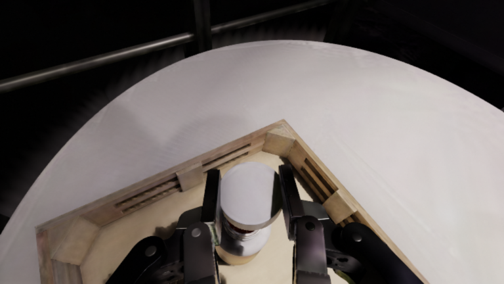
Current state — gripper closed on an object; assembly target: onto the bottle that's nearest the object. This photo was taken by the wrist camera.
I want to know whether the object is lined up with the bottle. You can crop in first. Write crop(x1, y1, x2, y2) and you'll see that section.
crop(190, 144, 330, 284)
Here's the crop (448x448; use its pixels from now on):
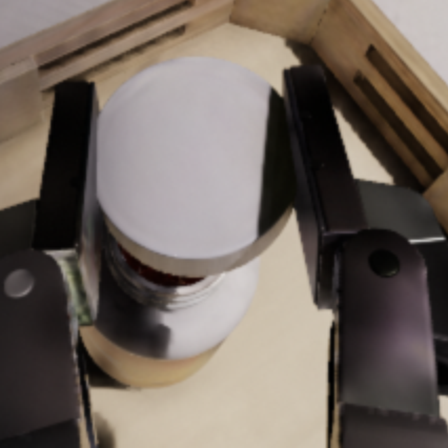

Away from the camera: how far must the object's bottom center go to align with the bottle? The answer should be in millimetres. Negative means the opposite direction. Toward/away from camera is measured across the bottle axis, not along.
6.5

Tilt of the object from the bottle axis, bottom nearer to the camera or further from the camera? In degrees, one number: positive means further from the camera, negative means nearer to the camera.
2

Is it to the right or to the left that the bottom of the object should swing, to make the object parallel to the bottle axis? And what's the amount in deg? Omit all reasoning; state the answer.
left, 8°

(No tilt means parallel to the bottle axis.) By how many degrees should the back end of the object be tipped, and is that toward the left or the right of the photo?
8°, toward the right.
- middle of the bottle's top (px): (174, 225)
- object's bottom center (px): (196, 171)
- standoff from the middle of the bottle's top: 55.3 mm
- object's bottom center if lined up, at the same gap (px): (197, 139)
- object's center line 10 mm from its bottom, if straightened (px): (202, 151)
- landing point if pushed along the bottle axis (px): (172, 251)
